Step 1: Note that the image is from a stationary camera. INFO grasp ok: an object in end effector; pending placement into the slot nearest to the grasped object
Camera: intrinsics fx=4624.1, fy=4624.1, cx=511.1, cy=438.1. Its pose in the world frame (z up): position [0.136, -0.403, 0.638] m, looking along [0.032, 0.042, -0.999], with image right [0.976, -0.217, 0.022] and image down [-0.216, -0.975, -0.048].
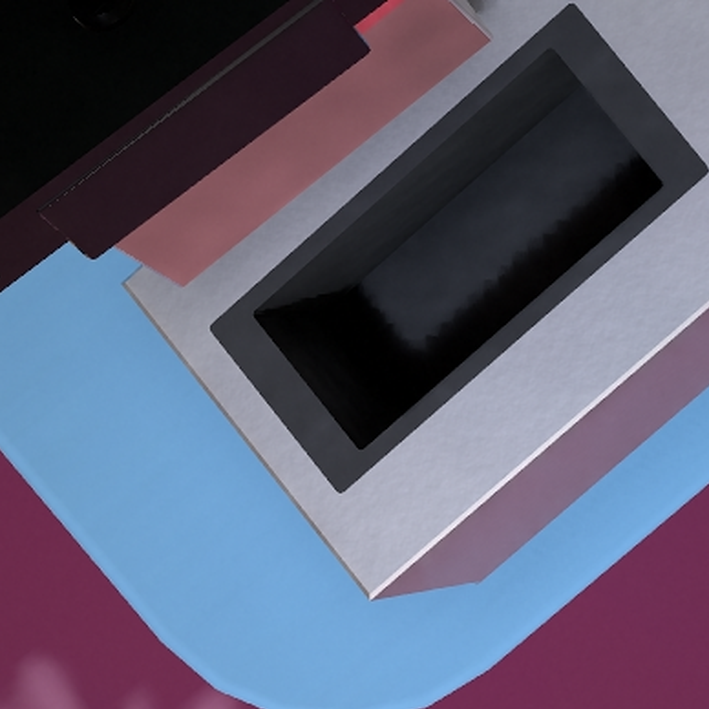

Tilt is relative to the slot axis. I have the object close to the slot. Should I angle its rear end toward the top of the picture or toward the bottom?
Bottom
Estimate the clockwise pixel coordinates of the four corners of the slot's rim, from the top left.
(251, 313), (551, 45), (664, 185), (360, 452)
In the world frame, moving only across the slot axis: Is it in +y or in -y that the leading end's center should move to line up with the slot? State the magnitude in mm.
-y, 19 mm
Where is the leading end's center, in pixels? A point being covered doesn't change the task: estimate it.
(292, 103)
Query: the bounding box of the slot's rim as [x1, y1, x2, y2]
[251, 45, 664, 452]
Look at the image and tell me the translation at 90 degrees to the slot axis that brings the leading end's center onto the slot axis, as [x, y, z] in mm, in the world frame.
[8.8, -19.4, 3.0]
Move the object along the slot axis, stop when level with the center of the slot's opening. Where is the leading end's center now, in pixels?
(348, 111)
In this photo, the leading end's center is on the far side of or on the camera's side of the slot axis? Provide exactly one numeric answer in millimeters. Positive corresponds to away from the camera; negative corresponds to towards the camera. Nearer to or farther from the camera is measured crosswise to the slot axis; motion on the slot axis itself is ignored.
15
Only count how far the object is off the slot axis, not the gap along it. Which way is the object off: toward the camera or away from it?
Away from the camera, 15 mm.
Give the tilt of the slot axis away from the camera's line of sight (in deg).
17.7°
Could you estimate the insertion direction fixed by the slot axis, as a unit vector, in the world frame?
[0.32, 0.00, -0.95]
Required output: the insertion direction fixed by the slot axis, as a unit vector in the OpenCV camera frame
[0.29, -0.02, 0.96]
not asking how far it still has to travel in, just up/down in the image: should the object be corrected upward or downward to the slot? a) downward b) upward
a
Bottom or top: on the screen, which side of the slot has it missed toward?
top
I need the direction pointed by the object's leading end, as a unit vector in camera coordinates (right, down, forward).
[0.27, 0.17, 0.95]
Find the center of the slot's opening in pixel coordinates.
(455, 250)
